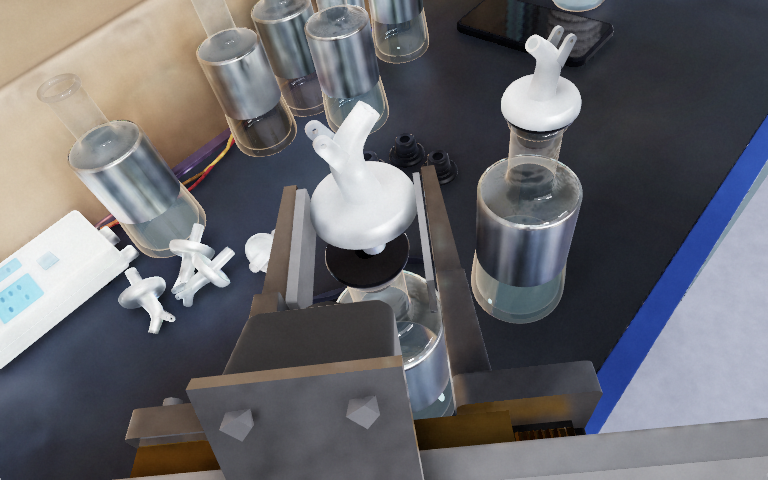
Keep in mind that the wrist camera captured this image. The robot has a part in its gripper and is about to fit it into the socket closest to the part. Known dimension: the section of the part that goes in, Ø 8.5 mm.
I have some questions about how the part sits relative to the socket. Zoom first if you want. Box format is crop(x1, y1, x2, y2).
crop(310, 180, 450, 320)
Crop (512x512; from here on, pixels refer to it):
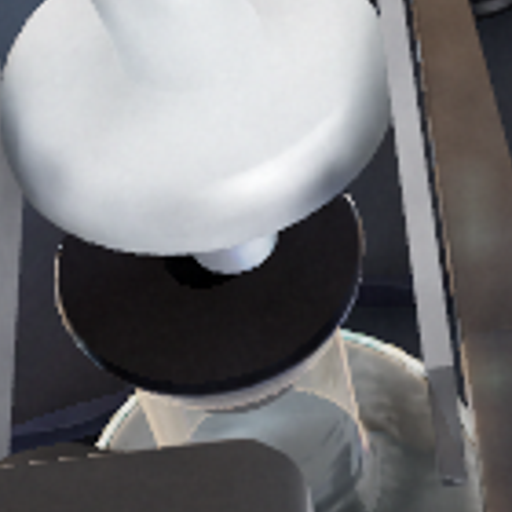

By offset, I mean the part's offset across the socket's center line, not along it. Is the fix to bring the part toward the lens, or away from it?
Away from the lens, 9.9 mm.

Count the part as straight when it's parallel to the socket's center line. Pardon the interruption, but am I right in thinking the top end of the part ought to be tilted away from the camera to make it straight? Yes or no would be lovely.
No

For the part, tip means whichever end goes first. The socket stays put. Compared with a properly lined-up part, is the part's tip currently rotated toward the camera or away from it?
The tip is rotated 4° toward the camera.

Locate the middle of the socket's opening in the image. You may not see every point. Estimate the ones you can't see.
[206, 252]

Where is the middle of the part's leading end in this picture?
[234, 242]

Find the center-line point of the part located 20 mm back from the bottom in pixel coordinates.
[196, 96]

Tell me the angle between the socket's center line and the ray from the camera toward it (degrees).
38

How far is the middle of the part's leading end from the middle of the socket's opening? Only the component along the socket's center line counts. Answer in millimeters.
13.1 mm

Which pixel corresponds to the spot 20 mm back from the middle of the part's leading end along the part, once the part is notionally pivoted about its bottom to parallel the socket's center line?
[197, 108]

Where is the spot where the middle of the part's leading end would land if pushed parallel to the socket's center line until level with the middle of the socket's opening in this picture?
[255, 317]
